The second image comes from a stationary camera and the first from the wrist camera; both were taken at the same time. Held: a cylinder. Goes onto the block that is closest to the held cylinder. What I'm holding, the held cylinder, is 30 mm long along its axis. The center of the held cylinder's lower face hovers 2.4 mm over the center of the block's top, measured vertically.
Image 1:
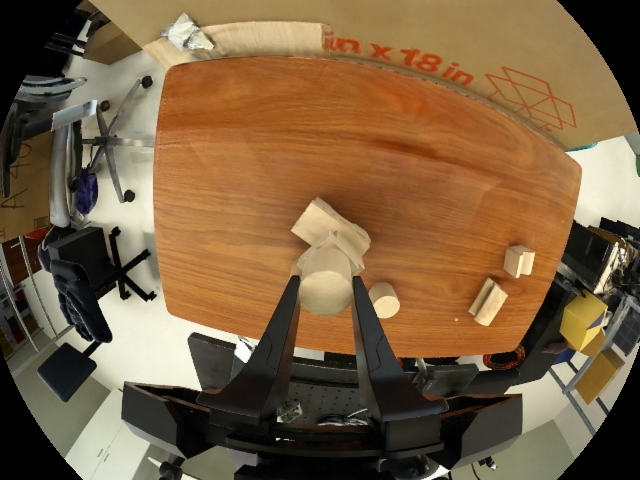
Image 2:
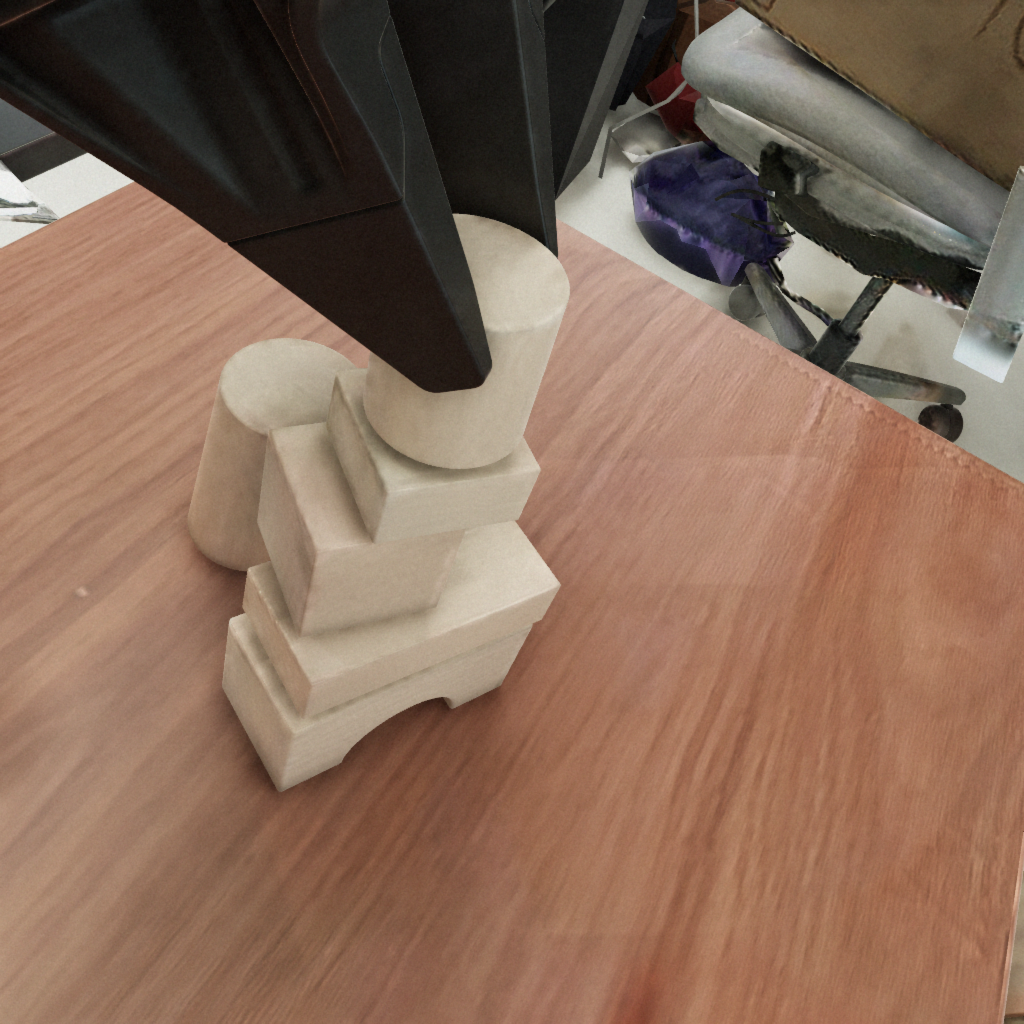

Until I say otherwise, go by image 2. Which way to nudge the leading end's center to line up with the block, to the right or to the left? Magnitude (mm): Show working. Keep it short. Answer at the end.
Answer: Leading end at (445, 409), block at (438, 418)
Gap along the axis ≈ 2.4 mm
Pushed straight on, it lands at (442, 418)
Its miss has a component of 3.4 px to the right
Scale that way ≈ 5.64 px/mm
Offset = 3.4 / 5.64 = 0.6 mm
=> Left, 0.6 mm
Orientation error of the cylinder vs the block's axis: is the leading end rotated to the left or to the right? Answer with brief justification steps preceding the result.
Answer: Leading end at (445, 409)
30 mm back along its center line: (480, 269)
If it were straight, that would be at (488, 273)
The difference has a component of 8.7 px to the left
At about 6.54 px/mm, that's 8.7 / 6.54 = 1.3 mm
Its rear end leans asin(1.3 / 30) = 2° that way, so its leading end points to the right
=> Right
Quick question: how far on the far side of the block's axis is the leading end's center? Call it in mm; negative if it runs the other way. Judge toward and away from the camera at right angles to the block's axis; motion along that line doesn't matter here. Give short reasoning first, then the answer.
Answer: Image 2: leading end at (445, 409), block at (438, 418)
Image 1: leading end at (327, 268), block at (327, 267)
Let g be the gap along the axis, d the offset away from image 2's camera, and s the offset to the right in image 2
s ≈ 0.6 mm
In image 2 it looks 1.9 mm out along the axis: 0.72 g + 0.69 d = 1.9
In image 1 it looks -0.4 mm across the axis (right is positive): -0.98 d - 0.21 s = -0.4
Solving: g = 2.4 mm, d = 0.3 mm
=> 0.3
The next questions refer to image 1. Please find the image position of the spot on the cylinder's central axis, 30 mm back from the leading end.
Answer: (326, 295)
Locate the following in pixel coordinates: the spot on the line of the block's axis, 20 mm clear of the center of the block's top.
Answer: (327, 282)
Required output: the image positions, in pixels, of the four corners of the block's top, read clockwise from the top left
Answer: (296, 265), (328, 236), (359, 268), (326, 294)
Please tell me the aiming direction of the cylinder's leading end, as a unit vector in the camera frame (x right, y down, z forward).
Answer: [0.05, -0.36, 0.93]
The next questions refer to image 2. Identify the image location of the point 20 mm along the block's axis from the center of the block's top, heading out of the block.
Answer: (465, 333)
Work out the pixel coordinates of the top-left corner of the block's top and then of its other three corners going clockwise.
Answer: (334, 368), (482, 356), (543, 469), (386, 492)
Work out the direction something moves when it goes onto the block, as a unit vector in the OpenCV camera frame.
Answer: [-0.27, 0.62, 0.73]
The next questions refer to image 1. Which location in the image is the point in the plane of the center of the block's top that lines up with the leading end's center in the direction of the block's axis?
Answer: (327, 266)
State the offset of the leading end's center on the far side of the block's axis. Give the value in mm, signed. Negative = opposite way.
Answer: -0.5
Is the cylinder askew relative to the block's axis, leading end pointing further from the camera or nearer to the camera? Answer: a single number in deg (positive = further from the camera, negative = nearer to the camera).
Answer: -3
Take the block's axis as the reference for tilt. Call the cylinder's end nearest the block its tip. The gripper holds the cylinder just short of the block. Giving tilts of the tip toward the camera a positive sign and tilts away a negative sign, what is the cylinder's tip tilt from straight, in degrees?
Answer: +3°
